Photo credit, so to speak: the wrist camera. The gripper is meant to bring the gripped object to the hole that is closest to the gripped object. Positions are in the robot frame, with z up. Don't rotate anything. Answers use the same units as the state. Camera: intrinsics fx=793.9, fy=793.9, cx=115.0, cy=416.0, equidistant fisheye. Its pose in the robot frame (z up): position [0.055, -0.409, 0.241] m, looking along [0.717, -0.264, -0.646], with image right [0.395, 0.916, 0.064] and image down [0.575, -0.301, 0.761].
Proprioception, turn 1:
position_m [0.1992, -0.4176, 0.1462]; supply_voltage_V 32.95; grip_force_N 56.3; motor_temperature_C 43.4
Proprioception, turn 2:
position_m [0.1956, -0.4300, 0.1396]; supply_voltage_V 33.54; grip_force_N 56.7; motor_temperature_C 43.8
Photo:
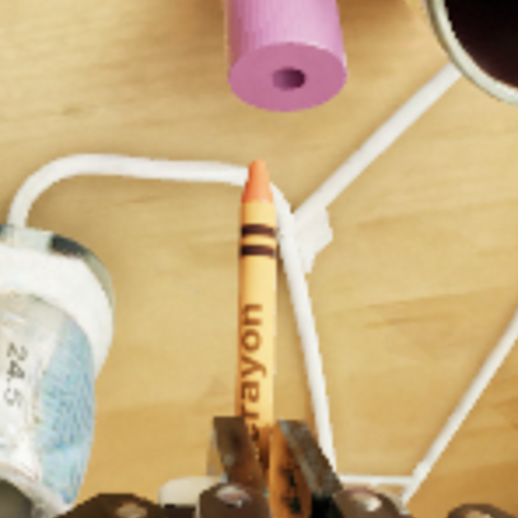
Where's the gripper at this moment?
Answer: [0.1956, -0.4300, 0.1396]

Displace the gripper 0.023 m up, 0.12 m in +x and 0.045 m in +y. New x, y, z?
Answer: [0.3156, -0.3850, 0.1626]
